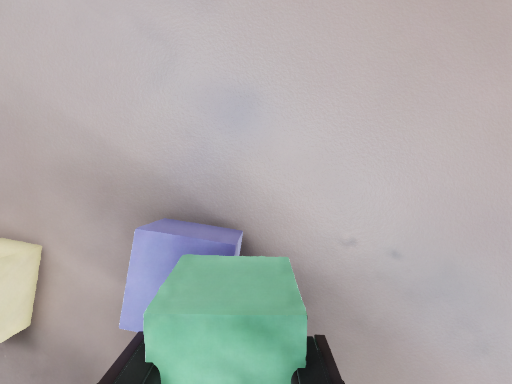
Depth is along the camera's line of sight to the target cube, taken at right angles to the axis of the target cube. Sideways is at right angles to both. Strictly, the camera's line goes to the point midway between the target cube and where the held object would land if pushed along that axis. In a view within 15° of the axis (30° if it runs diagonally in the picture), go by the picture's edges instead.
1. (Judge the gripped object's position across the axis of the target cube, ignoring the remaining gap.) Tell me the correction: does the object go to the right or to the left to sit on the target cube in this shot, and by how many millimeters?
To the left, 33.7 millimeters

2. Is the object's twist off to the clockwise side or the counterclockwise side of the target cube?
counterclockwise

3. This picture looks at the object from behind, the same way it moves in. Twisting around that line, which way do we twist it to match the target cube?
Clockwise.

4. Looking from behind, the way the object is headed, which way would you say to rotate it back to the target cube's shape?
Clockwise.

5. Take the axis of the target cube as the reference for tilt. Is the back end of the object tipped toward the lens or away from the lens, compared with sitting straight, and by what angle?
Away from the lens, 7°

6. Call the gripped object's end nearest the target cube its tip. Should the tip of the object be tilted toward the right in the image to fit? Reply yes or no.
yes
